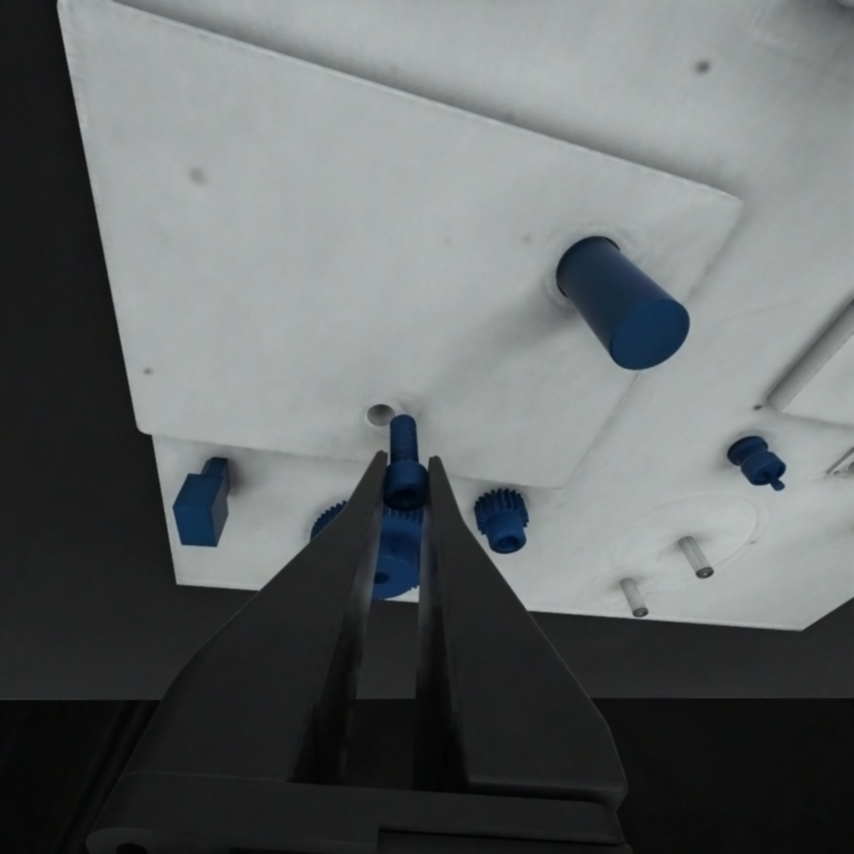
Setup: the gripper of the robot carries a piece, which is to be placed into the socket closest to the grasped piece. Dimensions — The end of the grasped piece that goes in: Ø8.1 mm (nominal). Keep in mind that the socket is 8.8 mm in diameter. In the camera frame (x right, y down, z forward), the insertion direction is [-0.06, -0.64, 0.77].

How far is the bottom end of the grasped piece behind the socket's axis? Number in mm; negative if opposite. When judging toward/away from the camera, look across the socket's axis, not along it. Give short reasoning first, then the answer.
Leading end at (403, 424), socket at (381, 415)
Gap along the axis ≈ 6.8 mm
Pushed straight in, it lands at (402, 410)
Its miss has a component of 5.0 px toward the viewer
Scale that way ≈ 2.45 px/mm
Offset = 5.0 / 2.45 = 2.0 mm
Answer: -2.0
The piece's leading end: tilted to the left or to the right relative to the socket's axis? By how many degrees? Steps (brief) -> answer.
Leading end at (403, 424)
20 mm back along its center line: (405, 473)
If it were straight, that would be at (404, 470)
The difference has a component of 0.6 px to the right
At about 3.62 px/mm, that's 0.6 / 3.62 = 0.2 mm
Its back end leans asin(0.2 / 20) = 1° that way, so its leading end points to the left
Answer: left, 1°
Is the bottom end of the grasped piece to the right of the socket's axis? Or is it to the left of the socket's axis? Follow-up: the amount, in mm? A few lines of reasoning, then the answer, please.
Leading end at (403, 424), socket at (381, 415)
Gap along the axis ≈ 6.8 mm
Pushed straight in, it lands at (402, 410)
Its miss has a component of 21.4 px to the right
Scale that way ≈ 3.12 px/mm
Offset = 21.4 / 3.12 = 6.9 mm
Answer: right, 6.9 mm
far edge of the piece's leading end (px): (402, 433)
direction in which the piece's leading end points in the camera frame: [-0.07, -0.69, 0.72]
